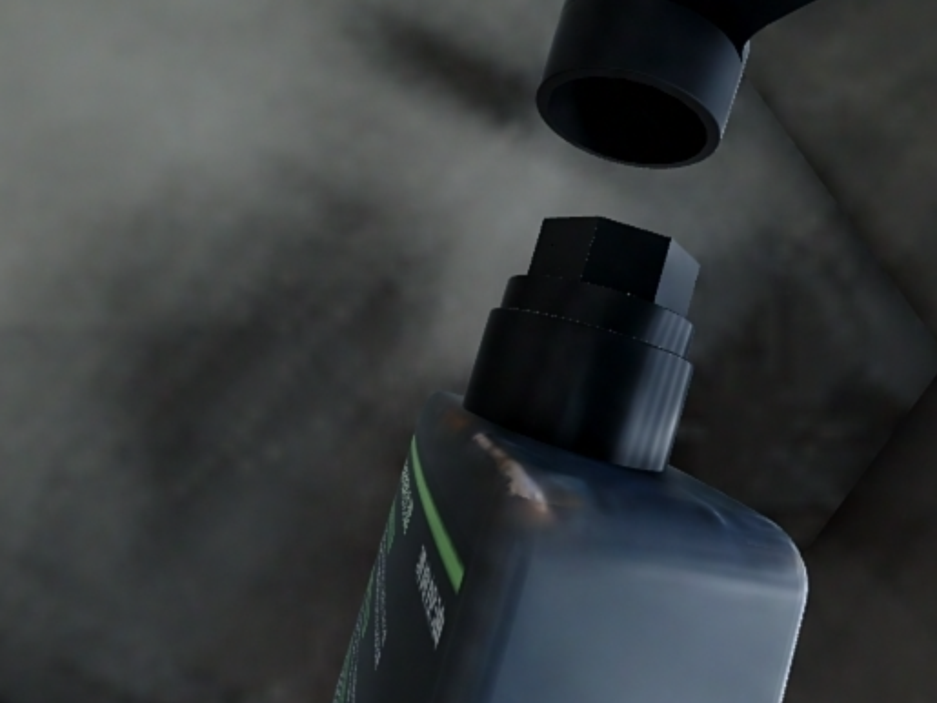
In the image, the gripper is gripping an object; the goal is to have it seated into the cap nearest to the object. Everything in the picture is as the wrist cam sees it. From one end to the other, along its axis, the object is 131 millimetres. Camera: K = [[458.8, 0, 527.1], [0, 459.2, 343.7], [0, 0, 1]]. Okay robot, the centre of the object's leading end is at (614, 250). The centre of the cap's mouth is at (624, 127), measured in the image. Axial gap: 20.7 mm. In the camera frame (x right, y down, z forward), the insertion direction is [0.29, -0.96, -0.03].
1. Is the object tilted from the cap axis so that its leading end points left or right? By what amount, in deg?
Left, 1°
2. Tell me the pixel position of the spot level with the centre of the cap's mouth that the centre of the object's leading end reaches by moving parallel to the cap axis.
(655, 118)
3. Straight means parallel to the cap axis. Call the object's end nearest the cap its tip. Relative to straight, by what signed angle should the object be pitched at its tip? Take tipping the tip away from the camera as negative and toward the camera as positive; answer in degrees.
+5°
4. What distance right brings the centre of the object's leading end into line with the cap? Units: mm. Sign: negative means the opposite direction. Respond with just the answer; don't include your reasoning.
-4.3
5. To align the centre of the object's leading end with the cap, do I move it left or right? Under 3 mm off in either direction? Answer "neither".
Left
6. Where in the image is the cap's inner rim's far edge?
(616, 159)
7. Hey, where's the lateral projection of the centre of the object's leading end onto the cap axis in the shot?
(586, 249)
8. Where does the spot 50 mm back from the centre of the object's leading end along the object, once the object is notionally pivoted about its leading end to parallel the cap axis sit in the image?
(518, 558)
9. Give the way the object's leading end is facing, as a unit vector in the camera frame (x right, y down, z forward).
[0.28, -0.96, 0.06]
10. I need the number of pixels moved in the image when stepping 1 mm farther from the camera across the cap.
2.9
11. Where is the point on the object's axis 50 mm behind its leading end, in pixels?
(522, 574)
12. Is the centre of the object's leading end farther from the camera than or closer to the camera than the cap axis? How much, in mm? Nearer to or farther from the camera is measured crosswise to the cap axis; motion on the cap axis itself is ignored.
Closer, 5.3 mm
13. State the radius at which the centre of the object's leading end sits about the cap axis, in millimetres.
6.8 mm
